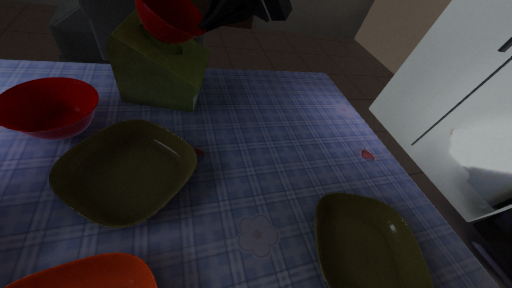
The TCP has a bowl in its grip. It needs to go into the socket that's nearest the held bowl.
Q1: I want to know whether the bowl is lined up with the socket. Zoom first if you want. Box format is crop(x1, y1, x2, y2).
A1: crop(90, 0, 190, 100)
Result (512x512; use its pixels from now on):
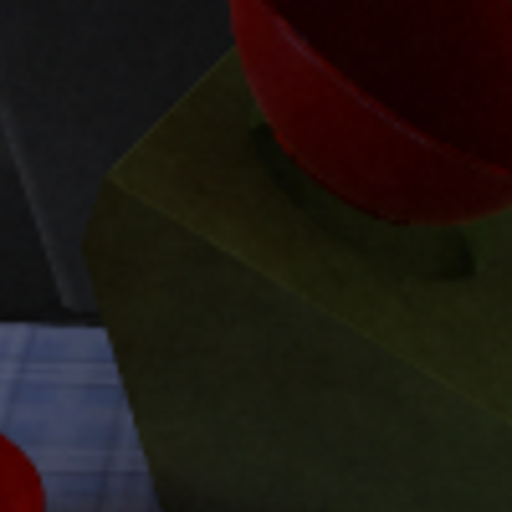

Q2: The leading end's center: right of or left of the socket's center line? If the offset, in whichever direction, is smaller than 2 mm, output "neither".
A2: Left

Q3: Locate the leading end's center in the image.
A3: (359, 156)

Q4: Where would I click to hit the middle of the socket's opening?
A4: (378, 186)

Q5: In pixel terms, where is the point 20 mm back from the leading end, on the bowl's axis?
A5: (386, 104)

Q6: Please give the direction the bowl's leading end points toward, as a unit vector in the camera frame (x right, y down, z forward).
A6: [-0.66, 0.49, 0.58]

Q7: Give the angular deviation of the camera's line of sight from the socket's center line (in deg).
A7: 59

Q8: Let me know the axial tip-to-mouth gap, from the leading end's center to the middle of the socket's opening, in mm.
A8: 14.5

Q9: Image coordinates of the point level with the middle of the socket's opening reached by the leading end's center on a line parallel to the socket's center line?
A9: (342, 192)

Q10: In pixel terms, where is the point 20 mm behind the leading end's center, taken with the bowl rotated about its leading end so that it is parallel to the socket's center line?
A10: (385, 104)
